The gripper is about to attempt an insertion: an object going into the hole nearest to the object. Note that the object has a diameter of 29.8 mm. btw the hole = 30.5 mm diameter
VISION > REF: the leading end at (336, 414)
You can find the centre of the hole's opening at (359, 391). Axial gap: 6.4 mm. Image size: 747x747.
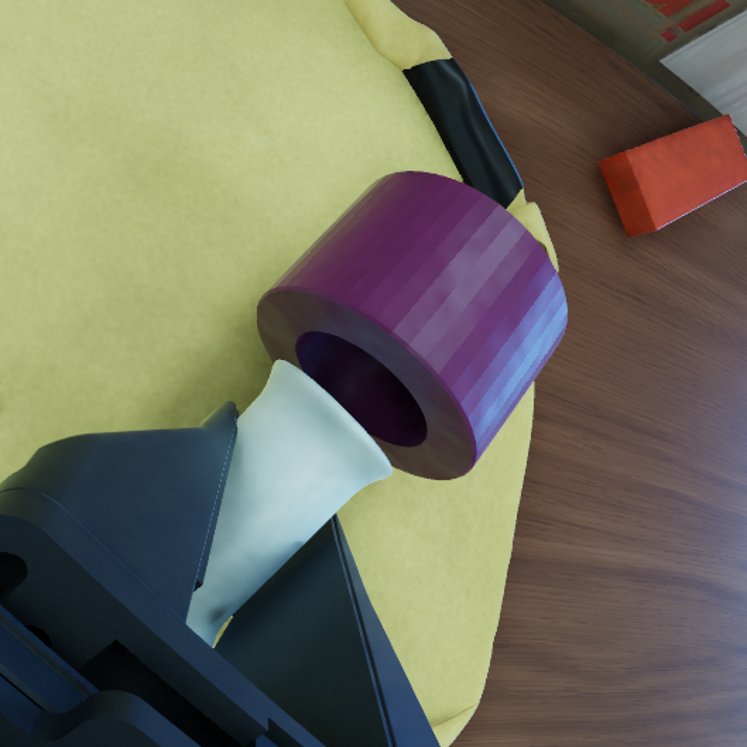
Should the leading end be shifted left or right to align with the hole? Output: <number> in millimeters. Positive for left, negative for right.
-0.5
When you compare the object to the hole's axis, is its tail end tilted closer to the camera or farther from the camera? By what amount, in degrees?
14° farther
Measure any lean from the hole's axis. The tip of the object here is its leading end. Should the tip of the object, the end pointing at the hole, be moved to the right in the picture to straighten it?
No
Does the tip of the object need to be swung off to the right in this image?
No.
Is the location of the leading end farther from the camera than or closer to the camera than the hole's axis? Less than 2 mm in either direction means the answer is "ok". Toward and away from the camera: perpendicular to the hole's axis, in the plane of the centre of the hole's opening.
ok
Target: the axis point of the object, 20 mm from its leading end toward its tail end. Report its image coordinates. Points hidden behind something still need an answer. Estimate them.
(260, 491)
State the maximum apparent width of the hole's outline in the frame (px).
163
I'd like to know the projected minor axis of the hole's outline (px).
65
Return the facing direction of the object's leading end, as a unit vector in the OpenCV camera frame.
[0.70, -0.71, -0.01]
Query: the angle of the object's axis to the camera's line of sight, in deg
83
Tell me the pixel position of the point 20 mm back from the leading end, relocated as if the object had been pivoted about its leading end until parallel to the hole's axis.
(269, 495)
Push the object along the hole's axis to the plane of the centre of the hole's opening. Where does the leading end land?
(357, 390)
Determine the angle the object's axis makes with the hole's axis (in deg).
15
